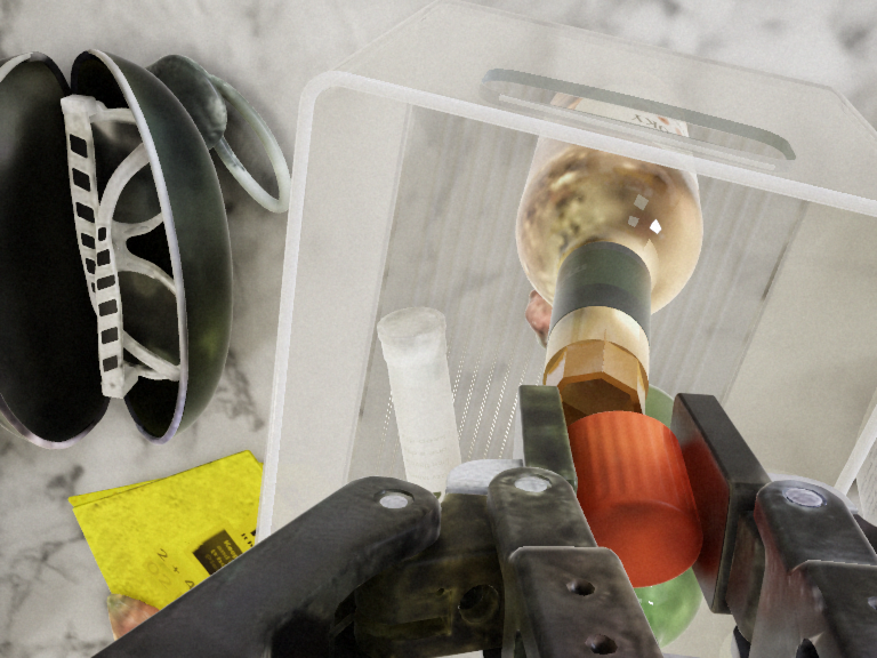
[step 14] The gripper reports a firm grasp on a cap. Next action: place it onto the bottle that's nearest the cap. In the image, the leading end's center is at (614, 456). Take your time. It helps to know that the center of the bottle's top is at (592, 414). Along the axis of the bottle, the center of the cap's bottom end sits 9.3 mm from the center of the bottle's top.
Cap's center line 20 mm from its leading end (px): (630, 548)
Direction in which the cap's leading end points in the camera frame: [0.02, -0.62, 0.78]
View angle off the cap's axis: 47°
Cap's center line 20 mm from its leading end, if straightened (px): (611, 531)
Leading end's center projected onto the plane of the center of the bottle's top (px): (616, 427)
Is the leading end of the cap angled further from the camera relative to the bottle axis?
No
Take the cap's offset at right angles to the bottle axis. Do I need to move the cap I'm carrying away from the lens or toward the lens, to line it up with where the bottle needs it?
I need to move it toward the lens.
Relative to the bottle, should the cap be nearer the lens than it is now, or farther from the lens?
Nearer
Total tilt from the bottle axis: 14°
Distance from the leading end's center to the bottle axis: 4.9 mm
